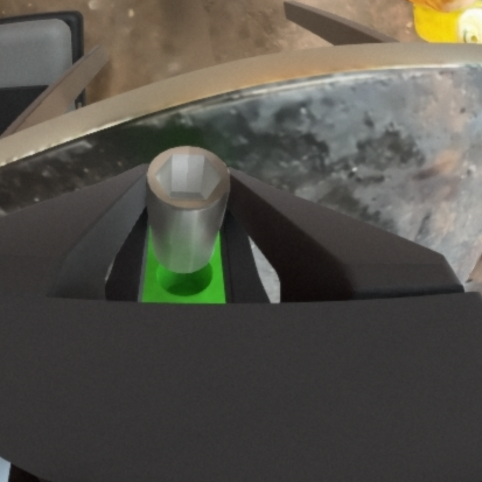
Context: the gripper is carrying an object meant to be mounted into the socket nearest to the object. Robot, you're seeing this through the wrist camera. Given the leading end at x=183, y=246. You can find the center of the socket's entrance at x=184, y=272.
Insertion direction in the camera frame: [-0.03, 0.70, 0.71]
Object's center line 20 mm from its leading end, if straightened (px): x=182, y=202
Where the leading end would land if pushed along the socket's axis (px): x=184, y=288
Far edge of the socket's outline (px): x=184, y=251
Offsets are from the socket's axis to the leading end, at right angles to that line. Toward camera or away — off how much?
8 mm toward the camera.
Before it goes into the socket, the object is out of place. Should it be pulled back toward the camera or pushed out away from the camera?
Pushed out
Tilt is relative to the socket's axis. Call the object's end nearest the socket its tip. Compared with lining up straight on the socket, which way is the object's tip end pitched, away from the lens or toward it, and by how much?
Away from the lens, 14°
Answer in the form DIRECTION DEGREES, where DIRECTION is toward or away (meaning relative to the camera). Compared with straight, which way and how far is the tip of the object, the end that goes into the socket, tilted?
away 14
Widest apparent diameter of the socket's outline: 57 px
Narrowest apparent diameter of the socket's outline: 45 px
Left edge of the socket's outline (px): x=156, y=273
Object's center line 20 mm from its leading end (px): x=185, y=213
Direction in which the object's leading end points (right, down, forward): [-0.09, 0.51, 0.85]
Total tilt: 14 degrees
